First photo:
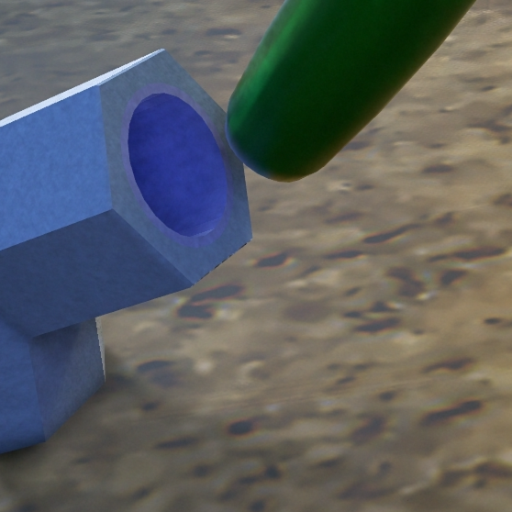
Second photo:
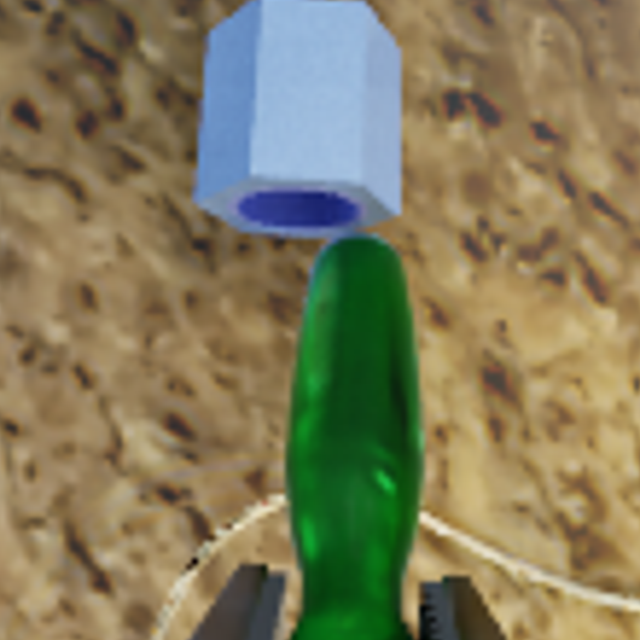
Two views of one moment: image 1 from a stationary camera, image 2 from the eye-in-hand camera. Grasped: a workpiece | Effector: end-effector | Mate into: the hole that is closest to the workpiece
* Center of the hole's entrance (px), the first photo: [179, 164]
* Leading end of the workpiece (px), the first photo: [262, 151]
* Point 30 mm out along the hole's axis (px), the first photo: [330, 107]
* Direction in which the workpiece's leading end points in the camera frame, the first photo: [-0.43, 0.59, 0.69]
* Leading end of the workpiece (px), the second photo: [358, 254]
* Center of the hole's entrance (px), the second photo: [298, 210]
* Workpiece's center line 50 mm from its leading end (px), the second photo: [354, 481]
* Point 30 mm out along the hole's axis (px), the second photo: [291, 363]
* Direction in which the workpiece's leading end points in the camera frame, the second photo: [-0.01, -0.64, 0.76]
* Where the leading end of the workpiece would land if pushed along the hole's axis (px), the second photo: [359, 220]
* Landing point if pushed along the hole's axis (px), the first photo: [229, 163]
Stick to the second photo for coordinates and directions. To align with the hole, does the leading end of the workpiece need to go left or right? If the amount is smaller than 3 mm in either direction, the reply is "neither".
Left
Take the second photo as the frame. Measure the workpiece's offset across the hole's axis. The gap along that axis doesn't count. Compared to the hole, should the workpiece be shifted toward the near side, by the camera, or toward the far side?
Toward the near side, 6 mm.
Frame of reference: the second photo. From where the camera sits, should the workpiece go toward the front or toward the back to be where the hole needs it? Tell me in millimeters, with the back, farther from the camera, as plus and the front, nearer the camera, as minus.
-6 mm
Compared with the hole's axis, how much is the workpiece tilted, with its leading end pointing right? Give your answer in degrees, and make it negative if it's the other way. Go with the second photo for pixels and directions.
1
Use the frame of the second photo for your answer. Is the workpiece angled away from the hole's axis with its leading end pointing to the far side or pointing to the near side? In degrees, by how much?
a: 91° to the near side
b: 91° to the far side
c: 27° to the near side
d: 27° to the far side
d
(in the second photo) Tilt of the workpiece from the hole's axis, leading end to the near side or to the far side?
Far side
